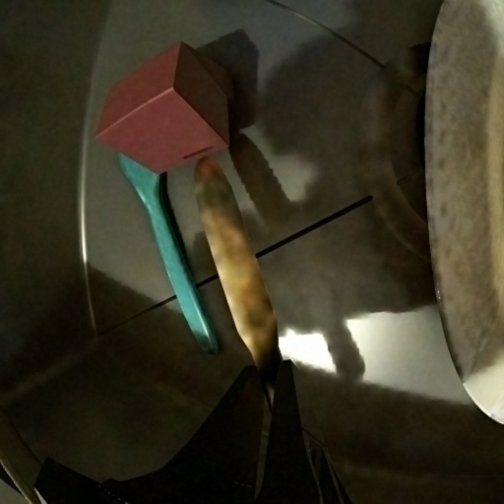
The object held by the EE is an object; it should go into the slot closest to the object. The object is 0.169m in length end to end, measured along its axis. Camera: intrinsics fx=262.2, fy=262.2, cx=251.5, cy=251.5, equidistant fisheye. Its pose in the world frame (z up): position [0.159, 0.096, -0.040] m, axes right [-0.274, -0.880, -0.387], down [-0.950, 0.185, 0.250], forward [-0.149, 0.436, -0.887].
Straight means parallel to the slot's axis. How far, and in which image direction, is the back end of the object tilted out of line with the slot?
14° to the right
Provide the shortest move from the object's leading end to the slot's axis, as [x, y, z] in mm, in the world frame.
[1.3, -0.2, 2.8]
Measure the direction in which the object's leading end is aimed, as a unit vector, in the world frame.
[0.97, 0.13, -0.20]
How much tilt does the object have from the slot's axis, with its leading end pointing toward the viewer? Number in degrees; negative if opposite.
6
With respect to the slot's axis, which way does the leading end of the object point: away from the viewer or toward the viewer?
Toward
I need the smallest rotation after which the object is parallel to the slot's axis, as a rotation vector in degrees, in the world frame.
[-3, 13, -7]
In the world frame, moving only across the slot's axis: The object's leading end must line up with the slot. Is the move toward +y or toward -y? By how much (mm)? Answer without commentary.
0.2 mm -y
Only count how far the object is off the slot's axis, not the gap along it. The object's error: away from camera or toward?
Away from the camera.
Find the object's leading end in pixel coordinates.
(202, 157)
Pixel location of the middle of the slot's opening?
(198, 152)
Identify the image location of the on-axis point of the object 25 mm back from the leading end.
(217, 208)
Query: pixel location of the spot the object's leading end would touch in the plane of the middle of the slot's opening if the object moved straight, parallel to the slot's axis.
(202, 155)
